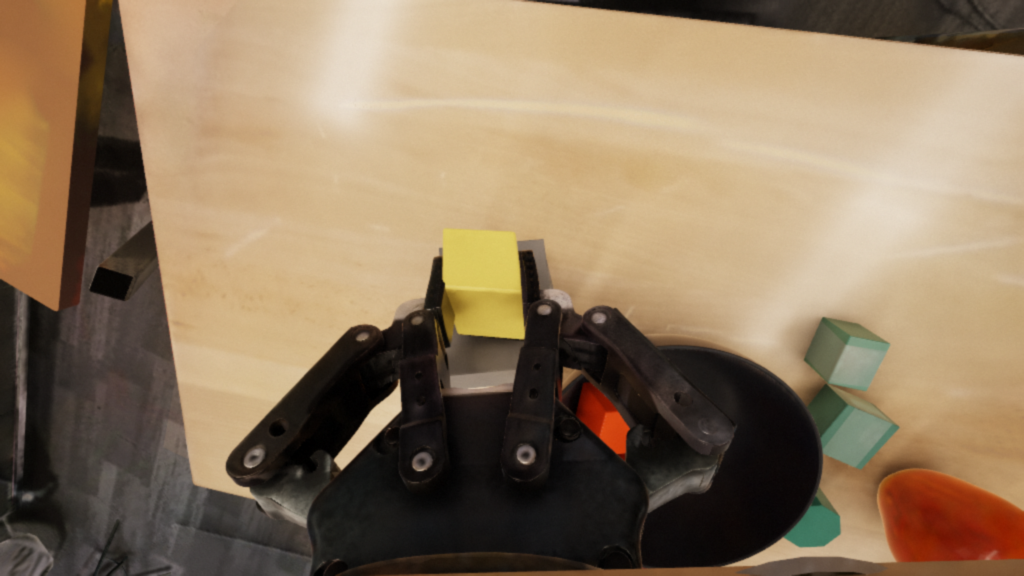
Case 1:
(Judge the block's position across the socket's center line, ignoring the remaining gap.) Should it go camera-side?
No.
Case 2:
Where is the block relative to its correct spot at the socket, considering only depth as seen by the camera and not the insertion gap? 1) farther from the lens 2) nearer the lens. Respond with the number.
2
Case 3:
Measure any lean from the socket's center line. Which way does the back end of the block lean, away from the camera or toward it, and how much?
Away from the camera, 11 degrees.
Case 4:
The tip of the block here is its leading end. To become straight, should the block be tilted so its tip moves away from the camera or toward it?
It should be tilted so its tip moves away from the camera.
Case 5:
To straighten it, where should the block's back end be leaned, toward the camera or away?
It should be leaned toward the camera.
